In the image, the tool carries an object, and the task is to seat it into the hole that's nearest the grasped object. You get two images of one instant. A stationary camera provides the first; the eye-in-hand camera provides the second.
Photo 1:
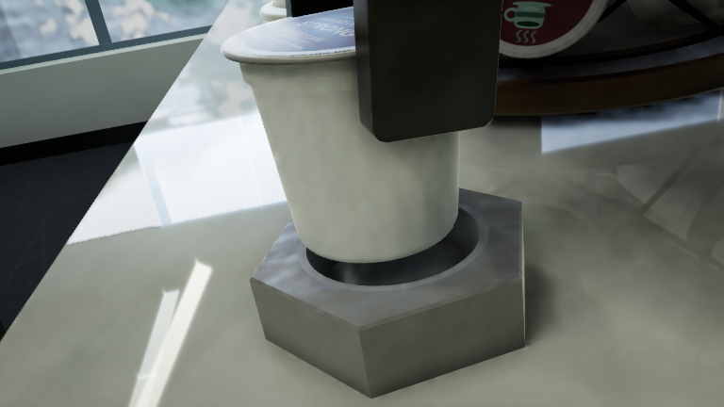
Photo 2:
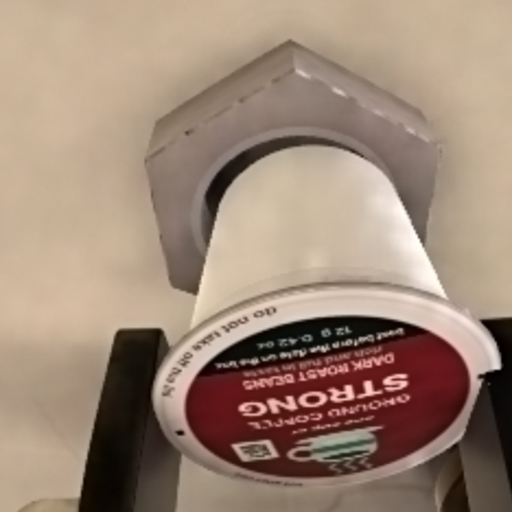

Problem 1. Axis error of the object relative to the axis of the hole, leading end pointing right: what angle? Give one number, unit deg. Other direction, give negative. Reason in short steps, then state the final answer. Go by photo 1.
Leading end at (377, 222)
30 mm back along its center line: (359, 95)
If it were straight, that would be at (356, 95)
The difference has a component of 2.6 px right
At about 4.85 px/mm, that's 2.6 / 4.85 = 0.5 mm
Its back end leans asin(0.5 / 30) = 1° that way, so its leading end points left
Answer: -1
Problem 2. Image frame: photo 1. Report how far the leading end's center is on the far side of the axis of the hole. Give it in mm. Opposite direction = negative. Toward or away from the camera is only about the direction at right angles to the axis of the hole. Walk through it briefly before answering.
Photo 1: leading end at (377, 222), hole at (391, 237)
Photo 2: leading end at (308, 221), hole at (295, 221)
Let g be the gap along the axis, d the offset away from photo 1's camera, and s the offset to the right in photo 1
s ≈ -2.7 mm
In photo 1 it looks 3.7 mm out along the axis: 0.88 g + 0.48 d + 0.01 s = 3.7
In photo 2 it looks 2.4 mm across the axis (right is positive): 0.94 d - 0.33 s = 2.4
Solving: g = 3.4 mm, d = 1.6 mm
Answer: 1.6
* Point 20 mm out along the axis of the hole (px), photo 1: (379, 155)
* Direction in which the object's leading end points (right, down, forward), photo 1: [0.13, 0.89, 0.44]
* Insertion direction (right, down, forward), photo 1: [0.15, 0.89, 0.43]
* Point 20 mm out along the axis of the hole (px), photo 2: (304, 288)
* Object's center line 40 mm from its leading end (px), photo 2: (328, 388)
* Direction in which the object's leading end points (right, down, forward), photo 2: [-0.11, -0.68, 0.72]
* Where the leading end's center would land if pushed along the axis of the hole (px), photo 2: (306, 211)
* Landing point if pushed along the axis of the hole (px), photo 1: (379, 235)
